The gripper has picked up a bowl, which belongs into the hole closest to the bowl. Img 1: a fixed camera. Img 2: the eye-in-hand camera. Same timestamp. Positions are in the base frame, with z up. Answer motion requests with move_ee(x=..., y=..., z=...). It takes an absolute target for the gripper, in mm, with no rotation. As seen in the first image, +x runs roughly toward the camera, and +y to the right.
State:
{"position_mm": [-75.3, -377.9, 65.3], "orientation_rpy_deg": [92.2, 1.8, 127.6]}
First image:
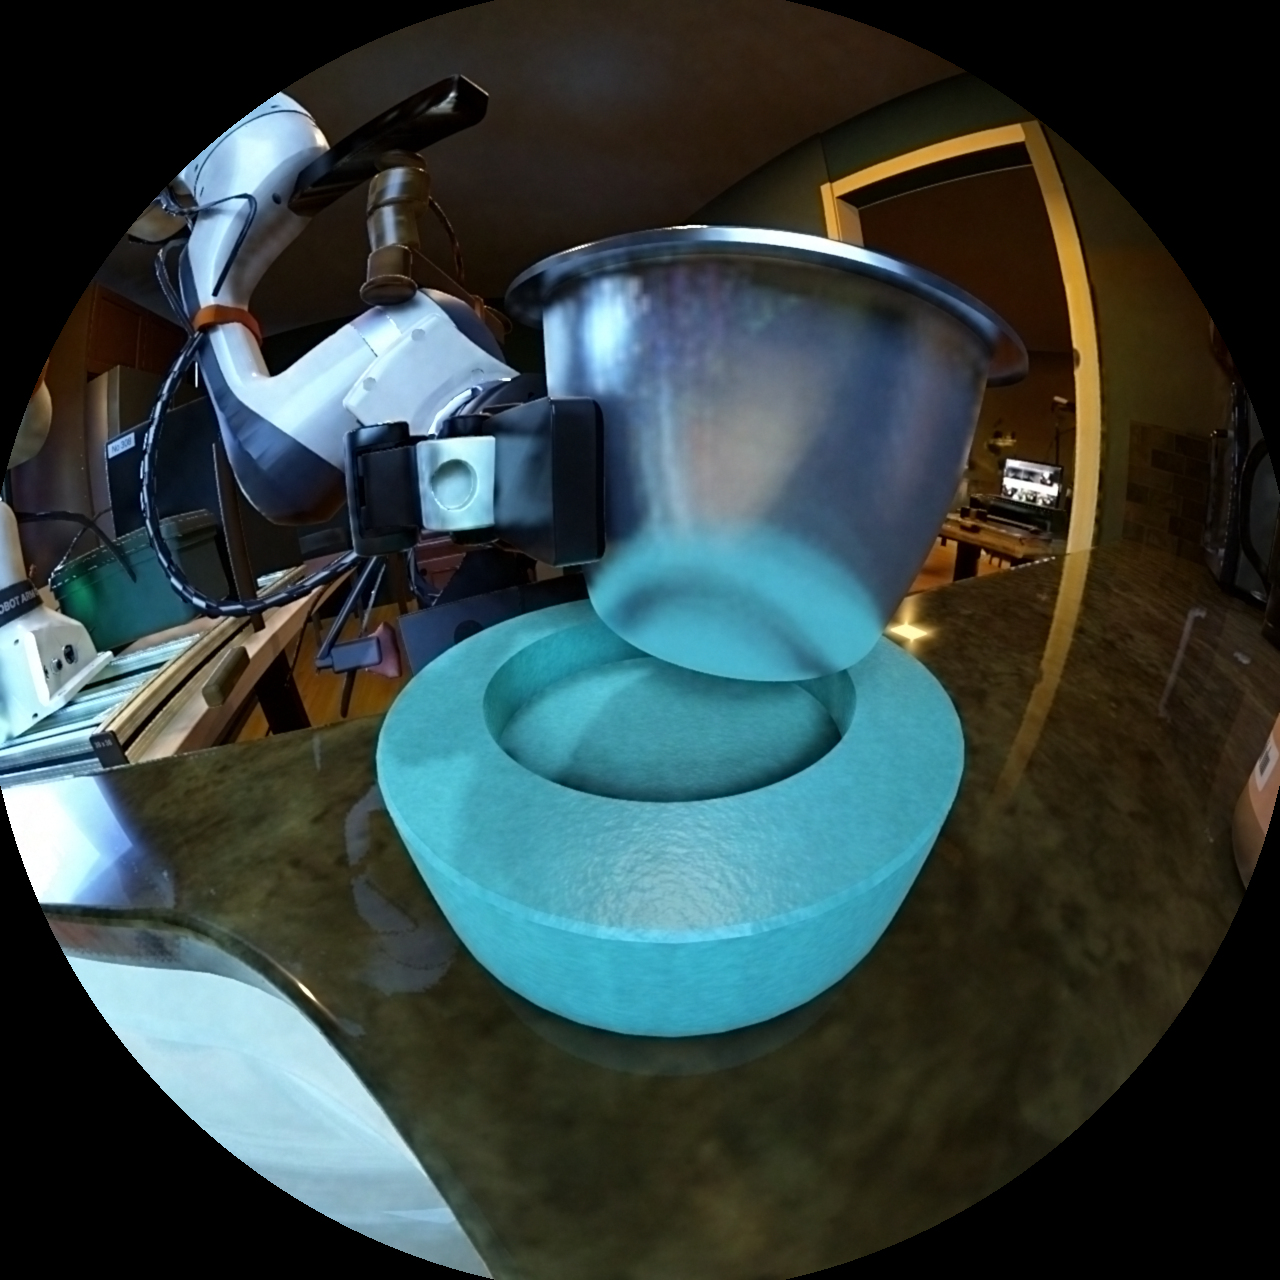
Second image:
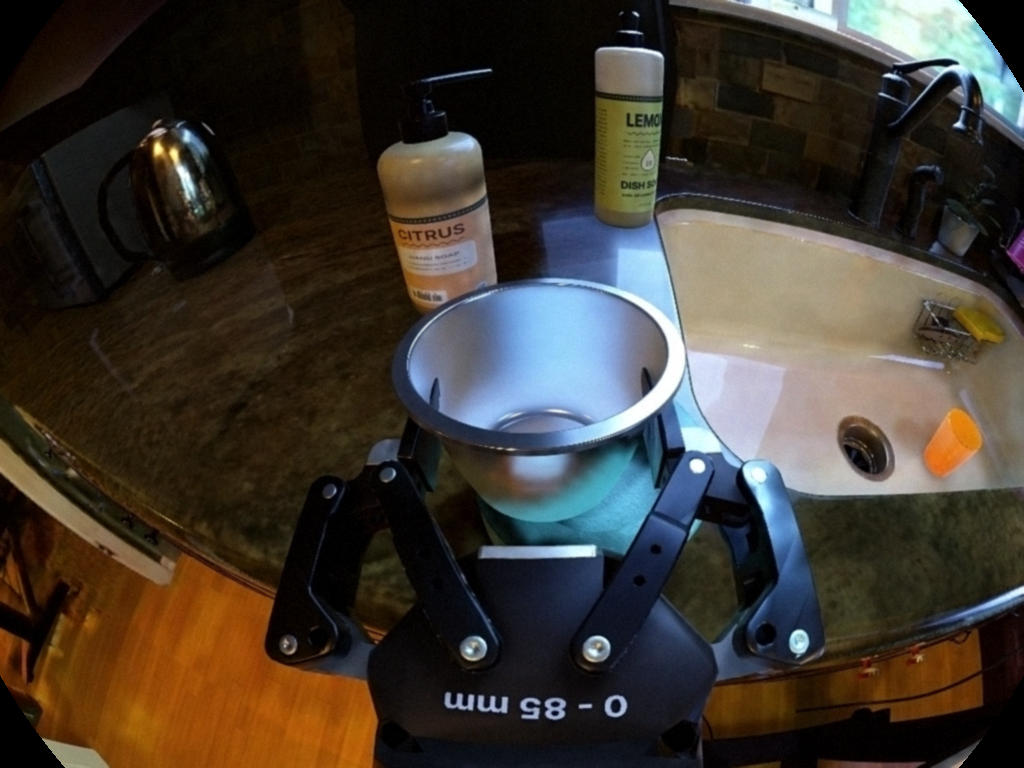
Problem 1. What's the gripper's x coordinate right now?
-75.3 mm

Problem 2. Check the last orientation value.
[92.2, 1.8, 127.6]
